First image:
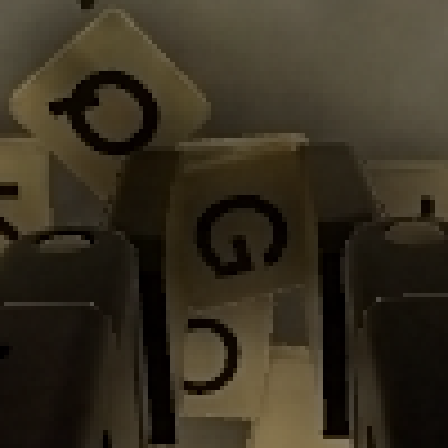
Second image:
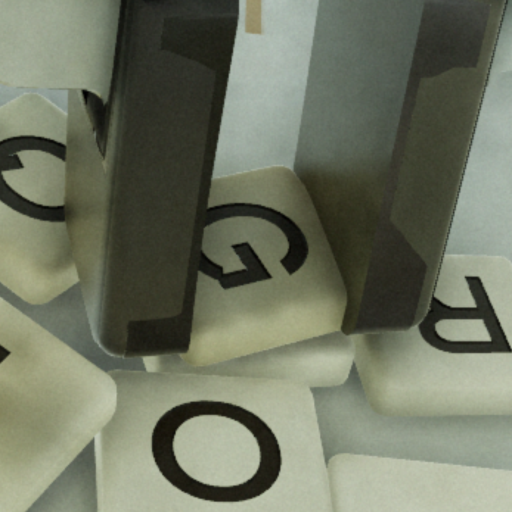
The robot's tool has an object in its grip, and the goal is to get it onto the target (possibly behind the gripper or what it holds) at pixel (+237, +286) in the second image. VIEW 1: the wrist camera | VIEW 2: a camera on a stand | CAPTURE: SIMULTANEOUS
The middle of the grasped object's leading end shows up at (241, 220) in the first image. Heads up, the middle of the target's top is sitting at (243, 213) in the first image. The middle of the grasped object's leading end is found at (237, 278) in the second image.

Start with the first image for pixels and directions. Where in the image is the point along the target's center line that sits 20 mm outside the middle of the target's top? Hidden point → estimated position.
(256, 269)
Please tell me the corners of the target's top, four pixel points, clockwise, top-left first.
(165, 149), (312, 139), (318, 275), (175, 286)
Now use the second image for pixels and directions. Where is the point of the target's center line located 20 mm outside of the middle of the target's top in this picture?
(280, 110)
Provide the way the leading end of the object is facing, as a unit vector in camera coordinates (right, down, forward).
[-0.19, 0.69, 0.70]
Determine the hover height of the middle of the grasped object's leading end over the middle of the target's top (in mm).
1.3 mm
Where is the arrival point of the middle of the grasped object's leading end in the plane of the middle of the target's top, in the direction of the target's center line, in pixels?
(235, 289)
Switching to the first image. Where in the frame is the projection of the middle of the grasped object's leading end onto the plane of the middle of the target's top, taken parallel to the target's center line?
(240, 216)
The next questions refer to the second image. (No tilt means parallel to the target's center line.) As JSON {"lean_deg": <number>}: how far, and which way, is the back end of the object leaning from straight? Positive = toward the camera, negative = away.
{"lean_deg": 3}
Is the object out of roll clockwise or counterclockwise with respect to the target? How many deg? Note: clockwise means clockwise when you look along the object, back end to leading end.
counterclockwise, 12°
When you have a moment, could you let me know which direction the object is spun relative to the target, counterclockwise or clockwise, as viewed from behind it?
Counterclockwise
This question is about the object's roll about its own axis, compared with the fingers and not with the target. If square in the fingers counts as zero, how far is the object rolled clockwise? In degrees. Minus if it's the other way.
-13
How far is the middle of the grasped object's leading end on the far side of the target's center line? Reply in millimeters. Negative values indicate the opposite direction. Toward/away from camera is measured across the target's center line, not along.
-0.5
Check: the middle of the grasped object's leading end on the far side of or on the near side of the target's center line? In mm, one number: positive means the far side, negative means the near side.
-0.5
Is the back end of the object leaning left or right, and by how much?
Left, 3°
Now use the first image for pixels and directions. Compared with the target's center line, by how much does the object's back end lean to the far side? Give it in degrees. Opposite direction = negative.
1
